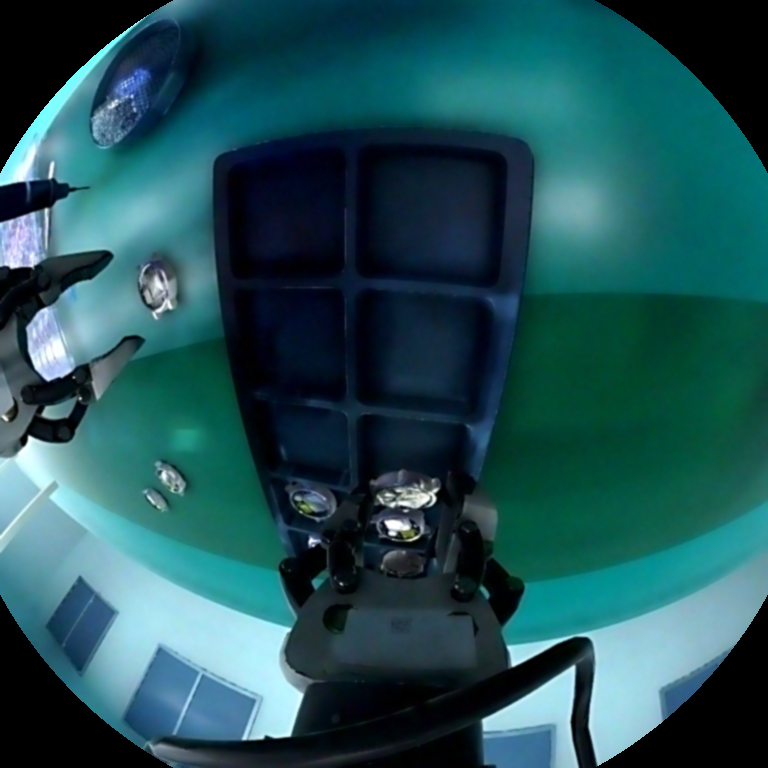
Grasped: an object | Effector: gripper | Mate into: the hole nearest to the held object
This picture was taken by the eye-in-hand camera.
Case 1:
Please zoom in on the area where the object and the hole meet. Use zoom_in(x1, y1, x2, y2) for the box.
zoom_in(280, 380, 520, 620)
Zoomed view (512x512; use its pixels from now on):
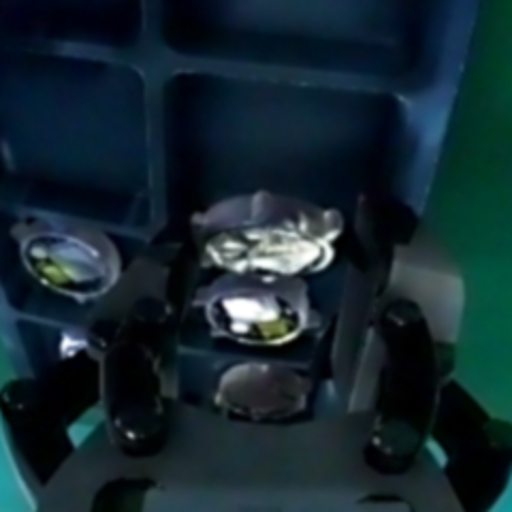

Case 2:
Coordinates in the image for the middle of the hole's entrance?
(277, 174)

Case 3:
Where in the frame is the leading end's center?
(268, 222)

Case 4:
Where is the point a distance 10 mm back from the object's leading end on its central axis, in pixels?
(266, 255)

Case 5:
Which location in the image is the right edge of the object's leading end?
(333, 226)

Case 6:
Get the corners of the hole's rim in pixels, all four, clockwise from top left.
(164, 69), (411, 96), (370, 257), (168, 233)

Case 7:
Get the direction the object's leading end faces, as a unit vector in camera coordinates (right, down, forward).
[0.10, -0.70, 0.71]

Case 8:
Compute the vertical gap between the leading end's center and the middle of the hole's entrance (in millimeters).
9 mm

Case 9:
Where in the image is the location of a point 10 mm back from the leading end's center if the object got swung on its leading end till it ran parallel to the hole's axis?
(264, 249)

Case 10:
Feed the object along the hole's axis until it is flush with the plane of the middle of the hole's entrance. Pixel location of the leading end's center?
(271, 201)

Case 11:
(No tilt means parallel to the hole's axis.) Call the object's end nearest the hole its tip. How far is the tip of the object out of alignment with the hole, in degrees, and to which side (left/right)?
4 degrees, left

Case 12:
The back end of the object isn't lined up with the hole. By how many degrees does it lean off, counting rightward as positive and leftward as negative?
+4°

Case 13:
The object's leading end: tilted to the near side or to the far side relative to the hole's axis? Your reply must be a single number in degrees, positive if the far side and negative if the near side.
-17

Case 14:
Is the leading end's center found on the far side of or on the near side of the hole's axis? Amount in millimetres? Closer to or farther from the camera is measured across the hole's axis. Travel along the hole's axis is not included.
Far side, 11 mm

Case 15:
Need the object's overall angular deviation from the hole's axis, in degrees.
17°
